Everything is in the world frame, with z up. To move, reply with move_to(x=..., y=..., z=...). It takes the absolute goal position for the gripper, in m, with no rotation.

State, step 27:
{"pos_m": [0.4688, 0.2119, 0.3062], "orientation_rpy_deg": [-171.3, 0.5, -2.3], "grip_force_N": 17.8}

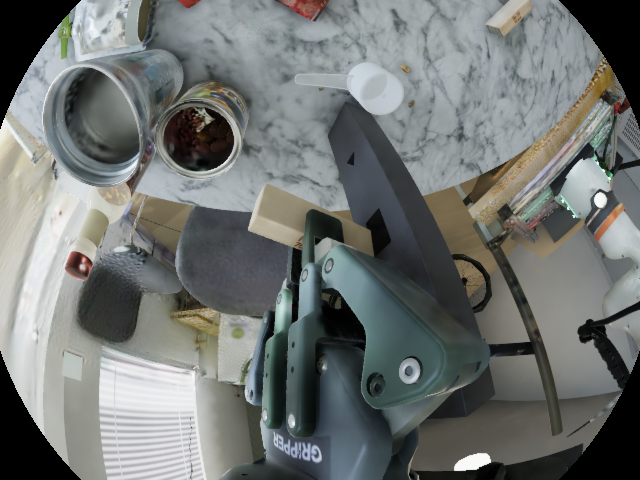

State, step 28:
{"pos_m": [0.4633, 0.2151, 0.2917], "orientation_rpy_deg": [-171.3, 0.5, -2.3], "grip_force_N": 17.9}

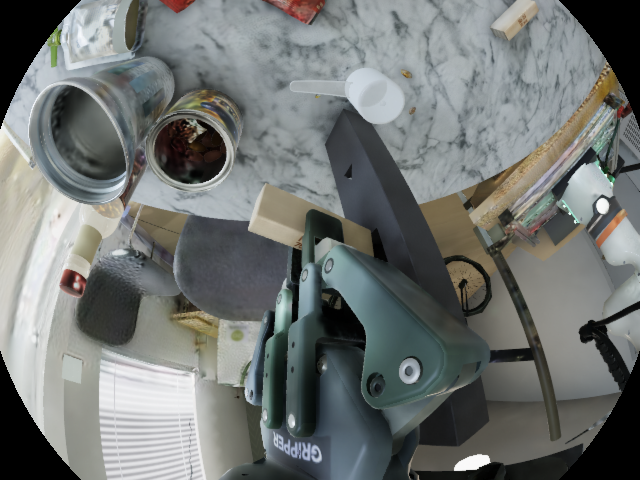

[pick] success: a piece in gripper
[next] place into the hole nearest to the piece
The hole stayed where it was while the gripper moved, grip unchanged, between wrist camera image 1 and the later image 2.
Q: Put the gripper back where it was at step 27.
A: move_to(x=0.4688, y=0.2119, z=0.3062)
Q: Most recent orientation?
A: [-171.3, 0.5, -2.3]
